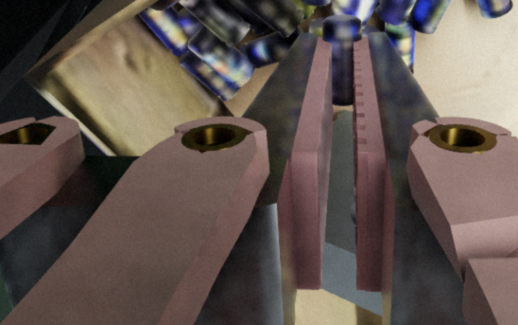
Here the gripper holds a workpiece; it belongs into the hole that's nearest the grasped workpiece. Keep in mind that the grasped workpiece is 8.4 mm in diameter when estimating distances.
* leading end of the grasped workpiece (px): [343, 100]
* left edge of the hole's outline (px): [349, 211]
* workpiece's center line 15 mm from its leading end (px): [342, 33]
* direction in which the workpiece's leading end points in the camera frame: [0.04, 0.92, 0.38]
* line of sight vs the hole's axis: 40°
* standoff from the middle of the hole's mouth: 0.032 m
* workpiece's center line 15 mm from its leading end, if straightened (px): [342, 42]
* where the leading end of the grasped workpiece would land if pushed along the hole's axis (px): [344, 198]

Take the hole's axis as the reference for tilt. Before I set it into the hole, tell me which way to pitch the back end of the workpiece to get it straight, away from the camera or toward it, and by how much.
Toward the camera by 16°

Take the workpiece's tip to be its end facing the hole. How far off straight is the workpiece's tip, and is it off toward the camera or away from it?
16°, toward the camera

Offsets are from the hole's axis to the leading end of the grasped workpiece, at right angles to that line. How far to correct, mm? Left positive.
-7 mm

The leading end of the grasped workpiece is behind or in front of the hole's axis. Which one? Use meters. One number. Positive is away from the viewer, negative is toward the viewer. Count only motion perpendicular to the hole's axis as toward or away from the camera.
+0.004

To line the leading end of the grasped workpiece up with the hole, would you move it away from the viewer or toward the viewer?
toward
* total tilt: 17°
